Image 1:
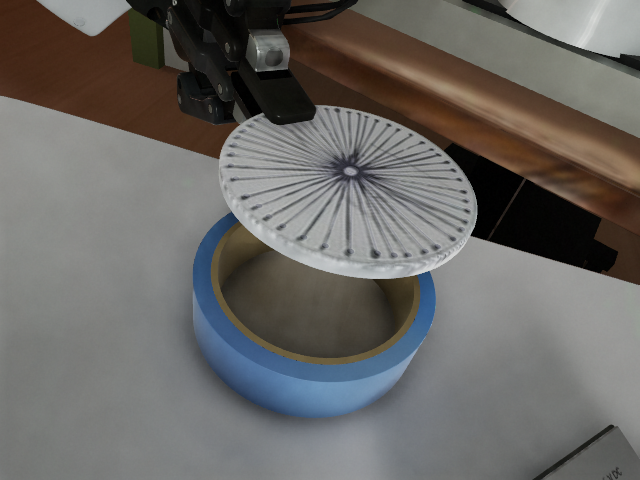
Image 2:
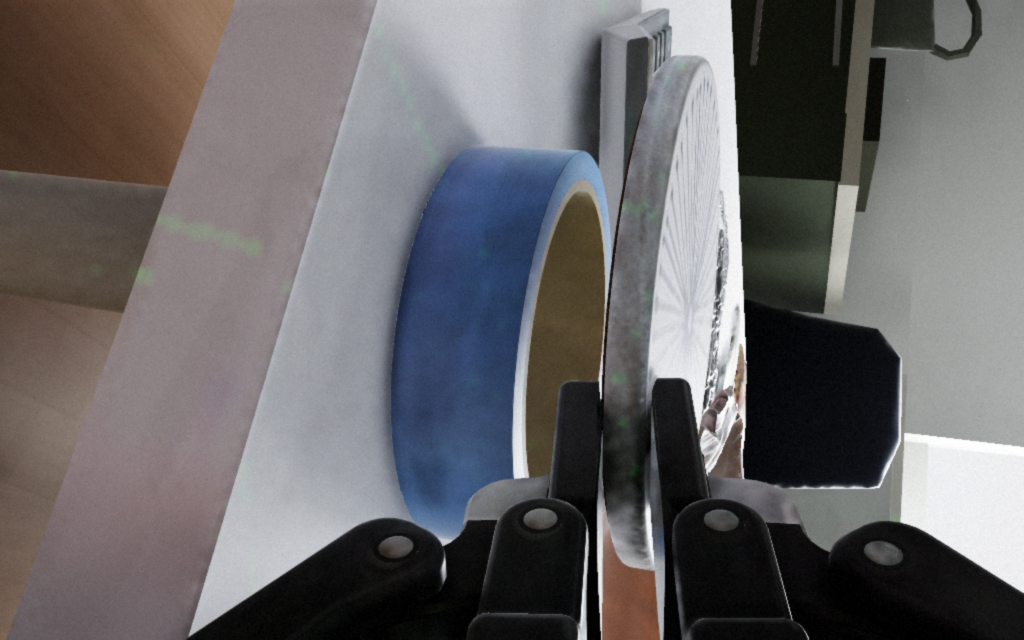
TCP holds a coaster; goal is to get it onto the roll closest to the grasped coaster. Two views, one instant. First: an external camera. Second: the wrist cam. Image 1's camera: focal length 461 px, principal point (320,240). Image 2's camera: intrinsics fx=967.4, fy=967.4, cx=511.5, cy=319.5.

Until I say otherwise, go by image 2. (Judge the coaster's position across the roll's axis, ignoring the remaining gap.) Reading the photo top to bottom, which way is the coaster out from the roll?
Toward the top

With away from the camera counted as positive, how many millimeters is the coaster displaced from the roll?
-27.2 mm

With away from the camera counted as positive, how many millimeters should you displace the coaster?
27.2 mm
